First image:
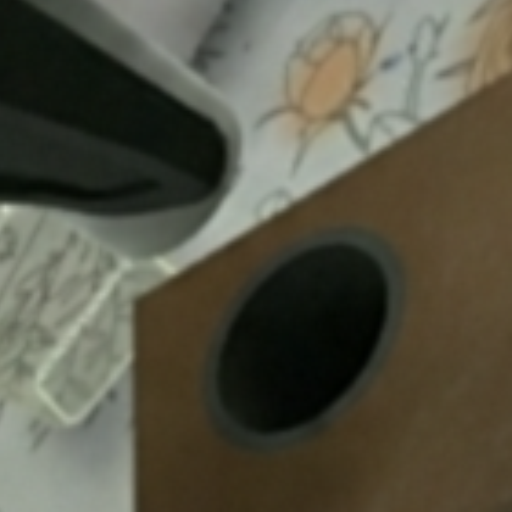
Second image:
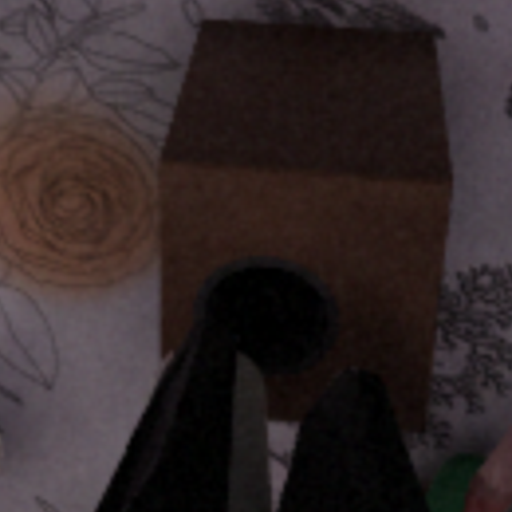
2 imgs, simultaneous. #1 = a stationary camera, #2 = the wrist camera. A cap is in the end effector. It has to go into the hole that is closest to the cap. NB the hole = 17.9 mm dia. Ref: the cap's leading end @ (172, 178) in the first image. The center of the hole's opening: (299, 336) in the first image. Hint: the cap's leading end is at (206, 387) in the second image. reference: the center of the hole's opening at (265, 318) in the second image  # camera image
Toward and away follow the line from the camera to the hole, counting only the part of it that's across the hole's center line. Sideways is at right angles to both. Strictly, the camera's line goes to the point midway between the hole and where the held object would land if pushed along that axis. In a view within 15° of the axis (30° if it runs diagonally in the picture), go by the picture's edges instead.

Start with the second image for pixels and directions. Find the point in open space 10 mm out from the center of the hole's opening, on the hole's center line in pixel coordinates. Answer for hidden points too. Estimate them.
(260, 363)

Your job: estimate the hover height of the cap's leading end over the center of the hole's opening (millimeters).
15.8

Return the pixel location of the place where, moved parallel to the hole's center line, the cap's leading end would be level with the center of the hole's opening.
(219, 314)

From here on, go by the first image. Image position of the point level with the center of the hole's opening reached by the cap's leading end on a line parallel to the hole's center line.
(295, 275)

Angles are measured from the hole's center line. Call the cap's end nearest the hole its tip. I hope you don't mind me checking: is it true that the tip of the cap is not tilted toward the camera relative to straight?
Yes

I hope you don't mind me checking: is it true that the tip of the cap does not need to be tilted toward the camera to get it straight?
No

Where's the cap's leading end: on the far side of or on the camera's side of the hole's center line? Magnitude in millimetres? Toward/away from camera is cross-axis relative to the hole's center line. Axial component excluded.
5.6 mm to the far side

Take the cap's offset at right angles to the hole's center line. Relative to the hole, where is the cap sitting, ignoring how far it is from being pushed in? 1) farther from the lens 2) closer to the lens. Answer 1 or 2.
1

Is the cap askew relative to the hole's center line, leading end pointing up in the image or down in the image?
up

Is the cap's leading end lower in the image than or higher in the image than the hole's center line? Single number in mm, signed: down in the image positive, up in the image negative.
-3.8

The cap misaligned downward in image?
No
